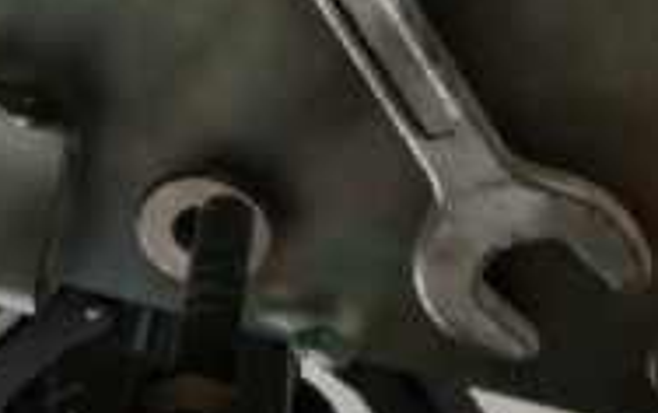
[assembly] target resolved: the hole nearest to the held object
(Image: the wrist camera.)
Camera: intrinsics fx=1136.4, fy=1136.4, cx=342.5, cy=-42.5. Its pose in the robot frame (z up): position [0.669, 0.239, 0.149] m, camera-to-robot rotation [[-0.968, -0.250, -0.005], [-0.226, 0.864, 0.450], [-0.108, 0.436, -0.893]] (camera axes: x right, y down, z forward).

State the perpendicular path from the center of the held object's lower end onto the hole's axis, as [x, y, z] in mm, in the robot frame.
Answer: [3.1, 7.5, 0.0]

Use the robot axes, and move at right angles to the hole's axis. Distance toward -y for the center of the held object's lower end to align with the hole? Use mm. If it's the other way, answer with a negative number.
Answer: -7

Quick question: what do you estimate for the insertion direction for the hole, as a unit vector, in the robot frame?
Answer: [0.00, 0.00, -1.00]

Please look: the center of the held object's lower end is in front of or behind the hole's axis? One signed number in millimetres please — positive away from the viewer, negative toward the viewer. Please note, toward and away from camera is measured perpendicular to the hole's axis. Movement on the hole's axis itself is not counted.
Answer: -8

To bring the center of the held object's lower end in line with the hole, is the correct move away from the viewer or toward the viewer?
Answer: Away

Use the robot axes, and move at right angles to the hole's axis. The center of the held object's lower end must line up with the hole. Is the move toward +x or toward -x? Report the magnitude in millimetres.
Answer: 3 mm +x
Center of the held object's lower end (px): (227, 213)
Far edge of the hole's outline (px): (196, 257)
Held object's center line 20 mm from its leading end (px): (212, 303)
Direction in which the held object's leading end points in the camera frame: [0.02, -0.46, 0.89]
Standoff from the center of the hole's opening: 3 mm
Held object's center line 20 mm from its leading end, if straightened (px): (200, 300)
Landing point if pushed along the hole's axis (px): (230, 203)
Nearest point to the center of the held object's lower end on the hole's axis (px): (201, 243)
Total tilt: 5.4°
